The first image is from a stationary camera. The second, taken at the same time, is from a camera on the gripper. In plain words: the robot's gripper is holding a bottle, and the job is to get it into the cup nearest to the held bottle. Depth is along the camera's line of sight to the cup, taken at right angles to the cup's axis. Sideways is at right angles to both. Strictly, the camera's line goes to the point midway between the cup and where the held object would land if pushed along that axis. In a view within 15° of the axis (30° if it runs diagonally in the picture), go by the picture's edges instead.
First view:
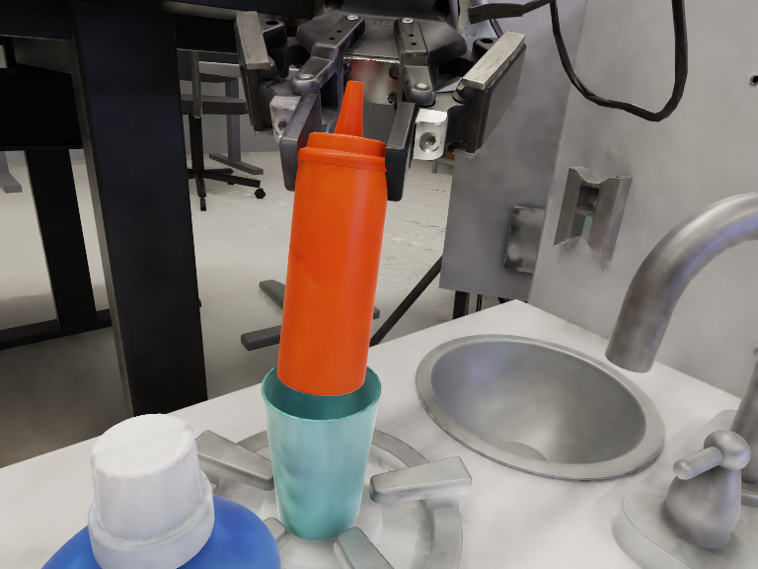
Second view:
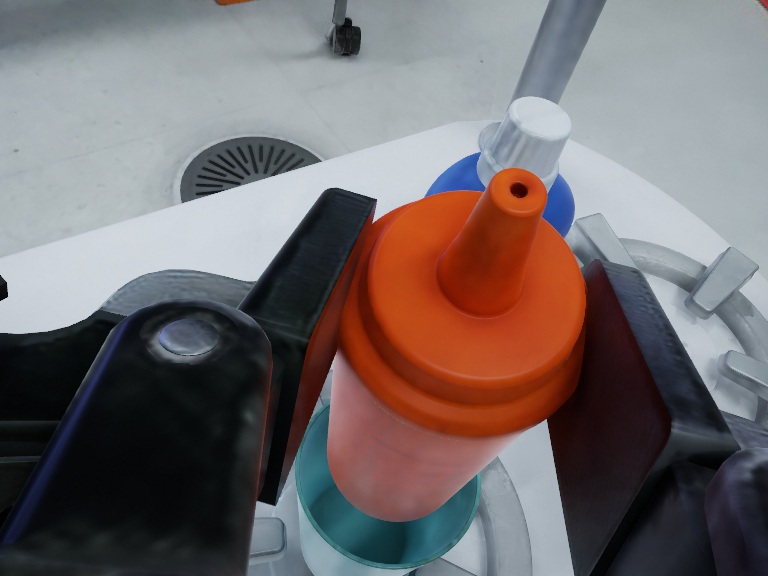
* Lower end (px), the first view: (321, 377)
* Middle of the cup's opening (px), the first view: (322, 384)
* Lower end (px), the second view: (395, 449)

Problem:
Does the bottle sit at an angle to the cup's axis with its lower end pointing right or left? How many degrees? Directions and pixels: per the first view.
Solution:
4° left

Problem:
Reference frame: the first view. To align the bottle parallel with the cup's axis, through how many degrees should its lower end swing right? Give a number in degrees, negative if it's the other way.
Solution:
4
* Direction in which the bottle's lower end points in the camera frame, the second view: [-0.09, 0.45, 0.89]
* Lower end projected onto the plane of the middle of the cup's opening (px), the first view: (320, 388)

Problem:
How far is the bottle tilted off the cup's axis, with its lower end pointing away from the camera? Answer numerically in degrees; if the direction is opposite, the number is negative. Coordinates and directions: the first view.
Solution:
-9
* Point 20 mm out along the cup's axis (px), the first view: (323, 341)
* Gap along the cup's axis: 5 mm

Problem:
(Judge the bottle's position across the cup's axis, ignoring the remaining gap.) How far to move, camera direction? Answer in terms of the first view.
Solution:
3 mm away from the camera.

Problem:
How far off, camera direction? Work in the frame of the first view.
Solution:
3 mm too close to the camera.
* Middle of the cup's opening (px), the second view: (390, 468)
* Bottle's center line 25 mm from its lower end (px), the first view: (327, 317)
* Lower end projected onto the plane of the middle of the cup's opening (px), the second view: (392, 457)
